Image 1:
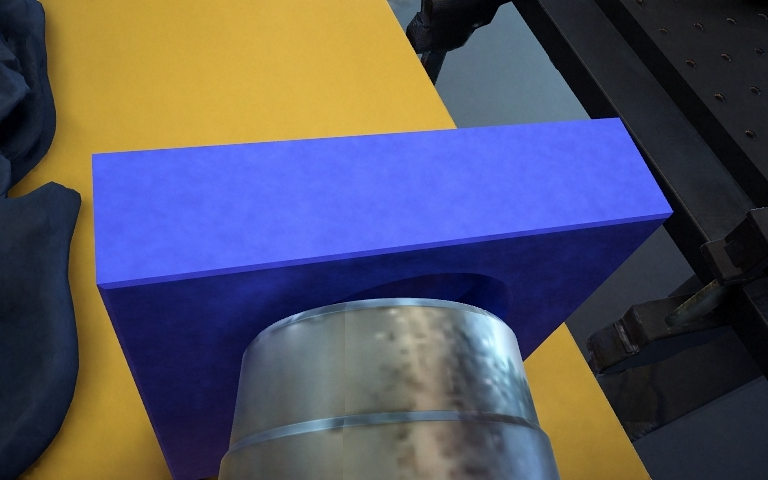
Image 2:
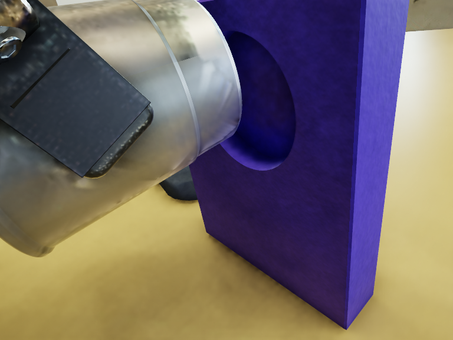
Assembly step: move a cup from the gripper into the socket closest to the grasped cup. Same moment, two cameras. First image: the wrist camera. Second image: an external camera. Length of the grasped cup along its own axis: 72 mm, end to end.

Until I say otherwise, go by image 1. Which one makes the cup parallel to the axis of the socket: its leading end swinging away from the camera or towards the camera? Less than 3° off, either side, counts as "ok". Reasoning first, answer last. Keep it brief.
If it were straight, the cup would be seen about 70° from end-on
It's seen about 72° from end-on
Its tail end leans 72 - 70 = 2° away from the camera, so its leading end points towards the camera
Answer: ok

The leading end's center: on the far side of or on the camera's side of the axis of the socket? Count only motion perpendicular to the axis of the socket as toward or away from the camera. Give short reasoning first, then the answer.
Image 1: leading end at (379, 347), socket at (394, 336)
Image 2: leading end at (204, 71), socket at (240, 107)
Let g be the gap along the axis, d the offset away from image 1's camera, and s the offset to the right in image 1
s ≈ -3.4 mm
In image 1 it looks 1.1 mm out along the axis: 0.94 g + 0.34 d = 1.1
In image 2 it looks -16.6 mm across the axis (down is positive): 0.99 d + 0.13 s = -16.6
Solving: g = 7.1 mm, d = -16.3 mm
Answer: Camera's side
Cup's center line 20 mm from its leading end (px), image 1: (386, 463)
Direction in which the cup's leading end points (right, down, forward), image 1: [-0.06, -0.88, 0.46]
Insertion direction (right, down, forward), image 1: [-0.25, -0.84, 0.48]
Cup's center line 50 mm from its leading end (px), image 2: (63, 127)
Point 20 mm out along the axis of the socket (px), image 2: (198, 126)
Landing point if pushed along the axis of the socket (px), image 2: (219, 66)
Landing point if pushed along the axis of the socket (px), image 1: (370, 312)
